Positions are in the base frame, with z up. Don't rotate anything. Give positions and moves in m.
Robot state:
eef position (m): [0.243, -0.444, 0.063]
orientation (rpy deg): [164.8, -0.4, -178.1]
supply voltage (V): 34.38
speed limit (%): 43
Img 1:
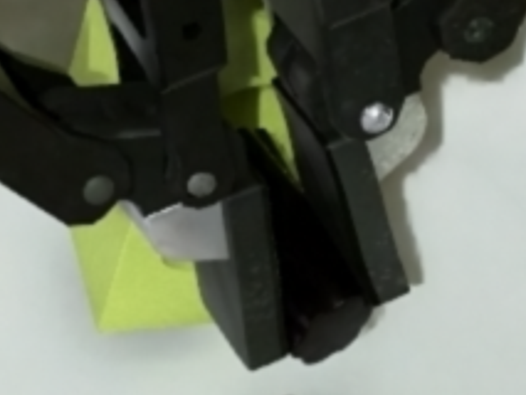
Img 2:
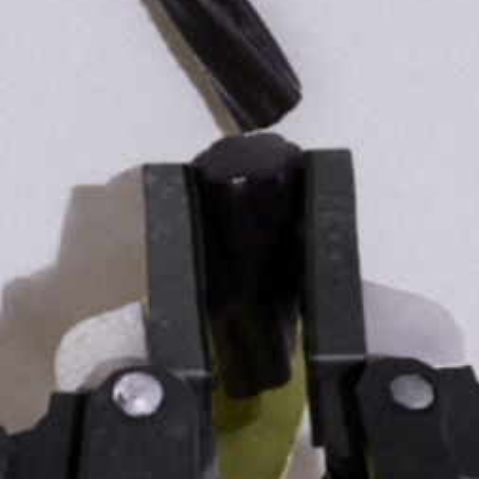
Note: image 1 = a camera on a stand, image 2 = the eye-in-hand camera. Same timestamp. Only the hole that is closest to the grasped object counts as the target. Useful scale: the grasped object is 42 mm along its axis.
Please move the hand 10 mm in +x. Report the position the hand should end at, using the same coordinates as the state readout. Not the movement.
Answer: [0.253, -0.444, 0.063]
